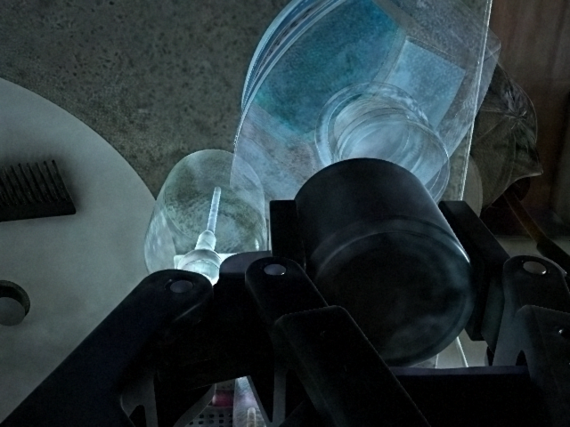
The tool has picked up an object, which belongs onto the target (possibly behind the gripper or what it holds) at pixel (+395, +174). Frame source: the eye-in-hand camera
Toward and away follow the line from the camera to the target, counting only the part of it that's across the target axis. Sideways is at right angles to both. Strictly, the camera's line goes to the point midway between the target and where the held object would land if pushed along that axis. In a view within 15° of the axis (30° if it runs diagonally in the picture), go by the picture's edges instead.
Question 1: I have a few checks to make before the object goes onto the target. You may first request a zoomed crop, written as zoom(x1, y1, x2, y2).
zoom(160, 60, 470, 370)
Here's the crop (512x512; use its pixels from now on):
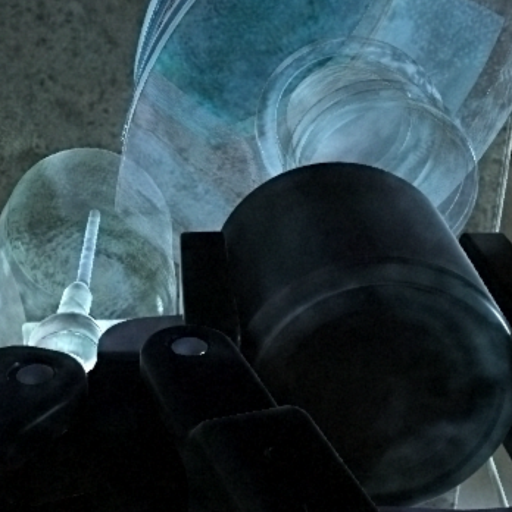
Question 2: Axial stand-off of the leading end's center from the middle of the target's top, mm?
18.8 mm
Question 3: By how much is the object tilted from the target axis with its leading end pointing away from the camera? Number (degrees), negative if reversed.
0
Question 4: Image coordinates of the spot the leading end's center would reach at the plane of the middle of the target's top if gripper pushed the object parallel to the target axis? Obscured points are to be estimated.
(316, 234)
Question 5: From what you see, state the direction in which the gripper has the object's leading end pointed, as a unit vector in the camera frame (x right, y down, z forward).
[-0.04, -0.38, 0.92]
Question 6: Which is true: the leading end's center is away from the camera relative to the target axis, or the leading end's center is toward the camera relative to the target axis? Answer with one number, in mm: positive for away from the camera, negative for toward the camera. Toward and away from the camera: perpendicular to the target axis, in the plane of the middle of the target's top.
+1.8
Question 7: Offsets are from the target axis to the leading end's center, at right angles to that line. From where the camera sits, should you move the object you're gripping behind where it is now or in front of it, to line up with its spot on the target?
In front
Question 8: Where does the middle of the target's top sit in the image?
(388, 189)
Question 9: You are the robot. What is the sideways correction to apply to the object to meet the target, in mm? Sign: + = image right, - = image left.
+15.9 mm
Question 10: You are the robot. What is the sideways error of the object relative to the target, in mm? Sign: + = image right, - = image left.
-15.9 mm
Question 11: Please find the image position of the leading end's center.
(331, 273)
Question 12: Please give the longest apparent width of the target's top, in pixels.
186 px
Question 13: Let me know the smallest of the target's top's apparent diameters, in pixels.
167 px
